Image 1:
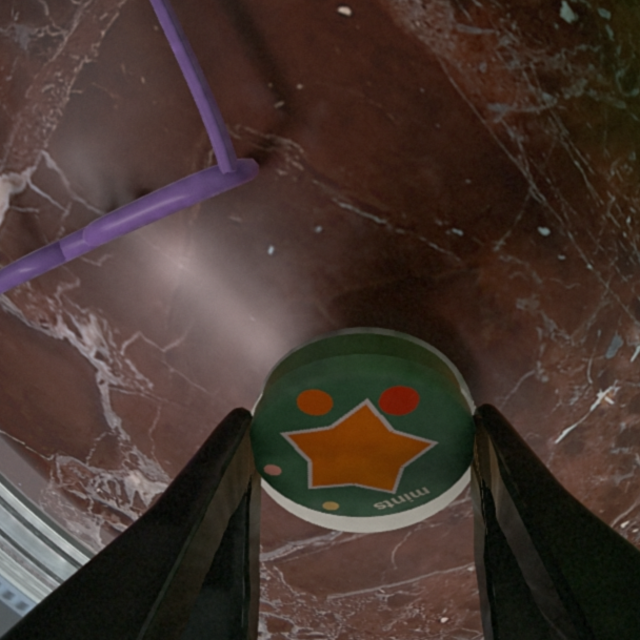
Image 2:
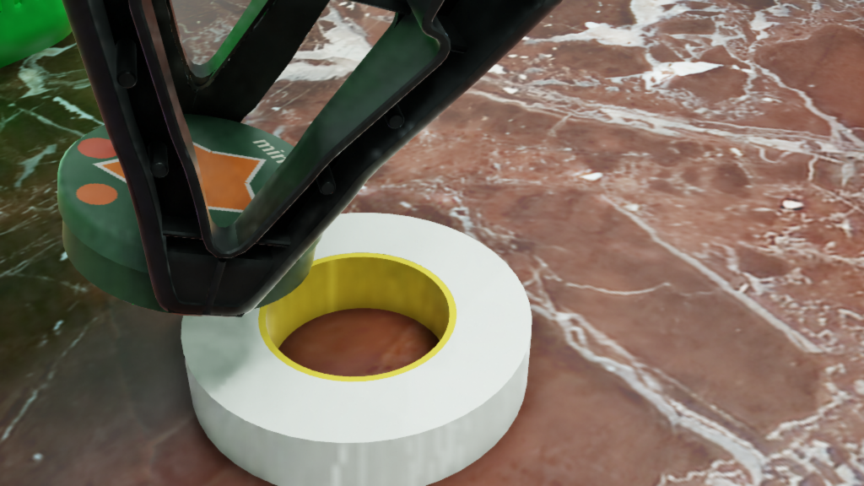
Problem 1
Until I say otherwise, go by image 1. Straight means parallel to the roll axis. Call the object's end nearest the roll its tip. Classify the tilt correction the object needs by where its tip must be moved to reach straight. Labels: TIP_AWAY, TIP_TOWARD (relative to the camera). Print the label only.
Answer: TIP_AWAY
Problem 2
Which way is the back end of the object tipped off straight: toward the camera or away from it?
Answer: The back end is tipped away from the camera.
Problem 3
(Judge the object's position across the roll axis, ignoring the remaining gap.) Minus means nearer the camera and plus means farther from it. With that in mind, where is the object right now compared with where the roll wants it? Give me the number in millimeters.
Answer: -30.9 mm
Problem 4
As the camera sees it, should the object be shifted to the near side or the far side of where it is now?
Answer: the far side
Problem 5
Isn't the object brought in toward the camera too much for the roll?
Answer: Yes
